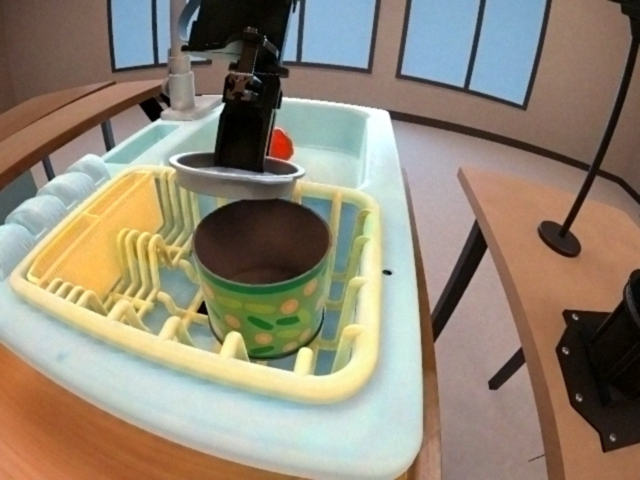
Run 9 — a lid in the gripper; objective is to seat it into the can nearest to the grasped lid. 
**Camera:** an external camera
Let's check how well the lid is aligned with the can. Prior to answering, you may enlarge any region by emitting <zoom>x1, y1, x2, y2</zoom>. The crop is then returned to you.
<zoom>90, 70, 410, 390</zoom>
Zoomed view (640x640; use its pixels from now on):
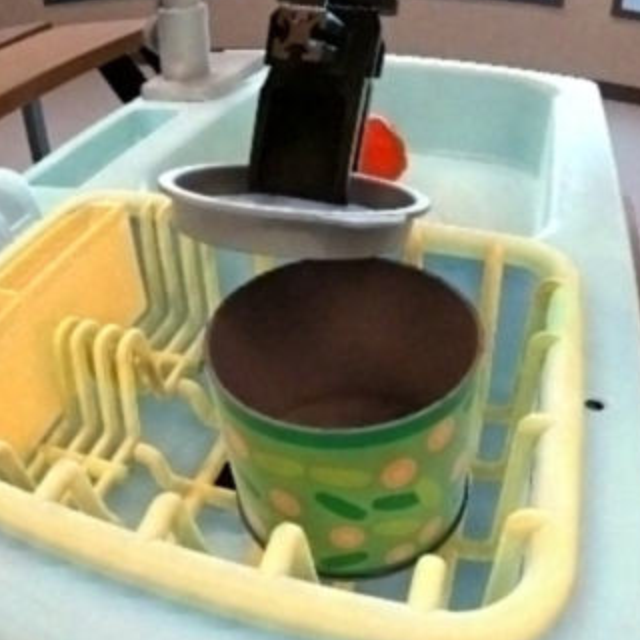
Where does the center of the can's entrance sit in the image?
(342, 329)
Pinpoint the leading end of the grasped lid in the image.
(291, 225)
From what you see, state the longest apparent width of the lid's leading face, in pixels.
239
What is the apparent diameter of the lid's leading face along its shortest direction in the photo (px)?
57
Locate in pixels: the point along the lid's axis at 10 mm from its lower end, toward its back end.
(295, 184)
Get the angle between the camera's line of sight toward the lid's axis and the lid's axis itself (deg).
76.9
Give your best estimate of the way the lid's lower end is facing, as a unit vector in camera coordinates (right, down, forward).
[-0.17, 0.92, 0.36]
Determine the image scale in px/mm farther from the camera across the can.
2.7
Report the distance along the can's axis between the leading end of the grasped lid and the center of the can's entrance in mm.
14 mm
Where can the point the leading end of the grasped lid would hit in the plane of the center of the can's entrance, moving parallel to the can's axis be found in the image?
(294, 274)
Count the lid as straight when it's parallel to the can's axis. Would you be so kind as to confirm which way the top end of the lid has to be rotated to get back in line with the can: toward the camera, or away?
Toward
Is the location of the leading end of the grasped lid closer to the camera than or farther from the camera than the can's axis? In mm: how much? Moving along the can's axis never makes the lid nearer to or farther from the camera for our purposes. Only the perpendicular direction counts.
24 mm farther
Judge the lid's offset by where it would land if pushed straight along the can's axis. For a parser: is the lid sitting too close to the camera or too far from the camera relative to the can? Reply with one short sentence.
It is too far from the camera.
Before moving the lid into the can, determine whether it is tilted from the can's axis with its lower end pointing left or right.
Left
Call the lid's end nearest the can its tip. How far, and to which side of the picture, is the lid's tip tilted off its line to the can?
8.9° to the left
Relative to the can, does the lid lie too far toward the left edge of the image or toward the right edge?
It lies too far toward the left edge.
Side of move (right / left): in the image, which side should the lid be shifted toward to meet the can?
Right
